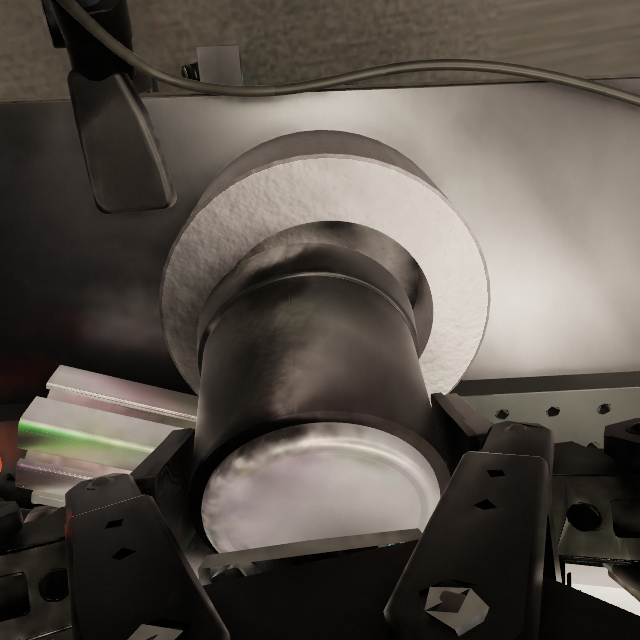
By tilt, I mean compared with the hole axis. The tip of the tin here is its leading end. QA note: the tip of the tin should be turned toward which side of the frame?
Right

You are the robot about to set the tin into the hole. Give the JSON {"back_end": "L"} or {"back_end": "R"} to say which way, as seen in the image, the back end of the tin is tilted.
{"back_end": "R"}

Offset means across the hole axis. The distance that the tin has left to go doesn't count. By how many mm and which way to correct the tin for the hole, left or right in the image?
7.0 mm right

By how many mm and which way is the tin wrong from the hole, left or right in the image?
7.0 mm left

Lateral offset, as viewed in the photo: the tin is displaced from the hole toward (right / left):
Left

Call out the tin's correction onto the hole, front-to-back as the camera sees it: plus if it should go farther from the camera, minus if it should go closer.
-0.8 mm

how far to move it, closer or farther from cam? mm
closer, 0.8 mm

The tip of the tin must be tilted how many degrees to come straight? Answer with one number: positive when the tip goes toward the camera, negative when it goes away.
-4°

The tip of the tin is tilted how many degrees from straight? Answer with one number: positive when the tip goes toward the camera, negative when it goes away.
+4°
